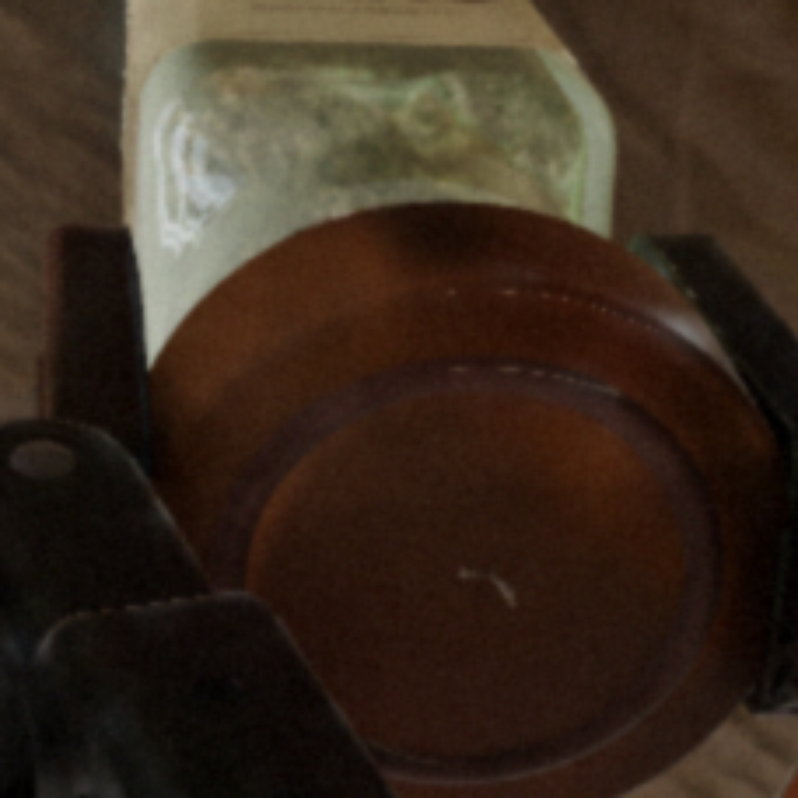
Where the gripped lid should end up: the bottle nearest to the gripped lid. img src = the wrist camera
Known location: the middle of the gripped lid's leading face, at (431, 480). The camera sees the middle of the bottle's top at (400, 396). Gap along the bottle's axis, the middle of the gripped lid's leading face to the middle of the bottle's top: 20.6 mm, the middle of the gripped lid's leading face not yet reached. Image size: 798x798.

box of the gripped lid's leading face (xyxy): [122, 199, 746, 730]
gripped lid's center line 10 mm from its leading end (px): (457, 561)
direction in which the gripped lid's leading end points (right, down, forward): [0.03, -0.37, 0.93]
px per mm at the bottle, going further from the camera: 10.9
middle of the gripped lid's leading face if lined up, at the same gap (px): (440, 524)
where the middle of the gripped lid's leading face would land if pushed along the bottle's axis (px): (392, 356)

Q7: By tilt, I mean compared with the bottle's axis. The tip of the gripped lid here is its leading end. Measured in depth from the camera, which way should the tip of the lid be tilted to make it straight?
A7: Away from the camera

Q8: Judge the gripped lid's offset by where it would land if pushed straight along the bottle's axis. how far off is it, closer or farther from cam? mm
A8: closer, 3.7 mm

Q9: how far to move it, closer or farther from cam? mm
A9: farther, 3.7 mm
